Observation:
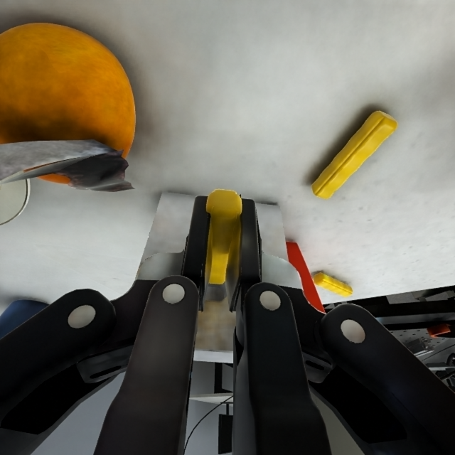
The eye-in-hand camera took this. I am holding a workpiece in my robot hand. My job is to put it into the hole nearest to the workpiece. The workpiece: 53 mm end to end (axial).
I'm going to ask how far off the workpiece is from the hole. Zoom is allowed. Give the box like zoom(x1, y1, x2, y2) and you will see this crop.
zoom(140, 200, 260, 320)
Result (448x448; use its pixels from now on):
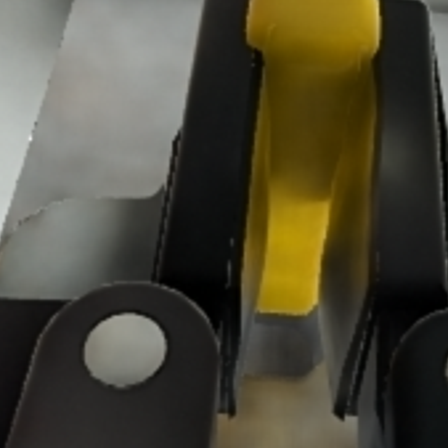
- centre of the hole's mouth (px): [274, 321]
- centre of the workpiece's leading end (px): [281, 275]
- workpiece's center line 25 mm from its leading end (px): [296, 170]
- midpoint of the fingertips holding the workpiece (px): [308, 63]
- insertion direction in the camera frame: [-0.13, 0.64, 0.76]
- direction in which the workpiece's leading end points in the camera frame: [-0.11, 0.64, 0.76]
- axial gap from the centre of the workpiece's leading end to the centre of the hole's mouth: 2.8 mm
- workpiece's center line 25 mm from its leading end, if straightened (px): [302, 170]
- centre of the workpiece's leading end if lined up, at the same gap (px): [276, 312]
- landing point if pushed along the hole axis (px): [279, 285]
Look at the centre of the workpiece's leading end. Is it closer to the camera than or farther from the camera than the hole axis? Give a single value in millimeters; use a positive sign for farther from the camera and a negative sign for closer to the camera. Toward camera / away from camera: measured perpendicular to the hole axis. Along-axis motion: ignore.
5.6
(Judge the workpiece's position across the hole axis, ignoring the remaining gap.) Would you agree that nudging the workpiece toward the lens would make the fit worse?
No
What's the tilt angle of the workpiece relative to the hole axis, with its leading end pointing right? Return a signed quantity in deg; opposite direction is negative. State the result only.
2
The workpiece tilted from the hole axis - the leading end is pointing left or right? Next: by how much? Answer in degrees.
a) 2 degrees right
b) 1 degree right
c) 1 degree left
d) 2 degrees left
a
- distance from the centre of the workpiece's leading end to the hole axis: 5.6 mm
